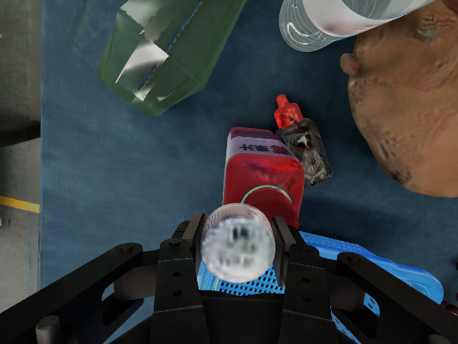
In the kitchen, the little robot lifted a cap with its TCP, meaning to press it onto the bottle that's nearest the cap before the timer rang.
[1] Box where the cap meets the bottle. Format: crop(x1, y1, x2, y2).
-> crop(140, 110, 350, 320)
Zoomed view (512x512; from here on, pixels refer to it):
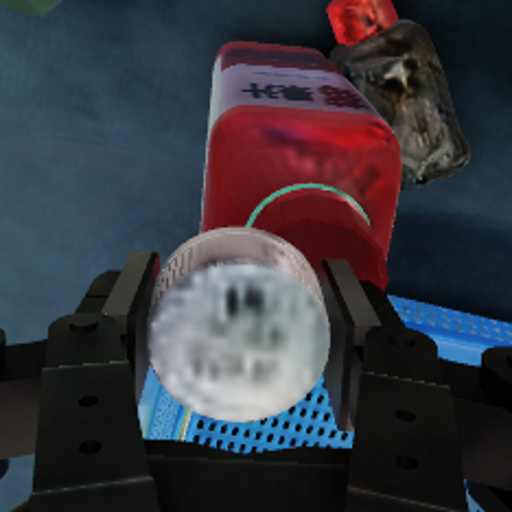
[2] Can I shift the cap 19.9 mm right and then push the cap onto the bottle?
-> Not yet. Tilt the cap's tail end 4° away from the camera, pivoting on its leading end. Then make that move, and push it straight on.
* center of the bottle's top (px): [317, 280]
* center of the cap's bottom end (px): [236, 305]
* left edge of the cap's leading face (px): [153, 317]
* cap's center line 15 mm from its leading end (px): [237, 341]
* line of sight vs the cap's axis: 29°
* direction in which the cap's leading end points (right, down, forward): [0.02, -0.26, 0.97]
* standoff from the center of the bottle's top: 5.8 mm
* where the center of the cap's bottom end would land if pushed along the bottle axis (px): [236, 292]
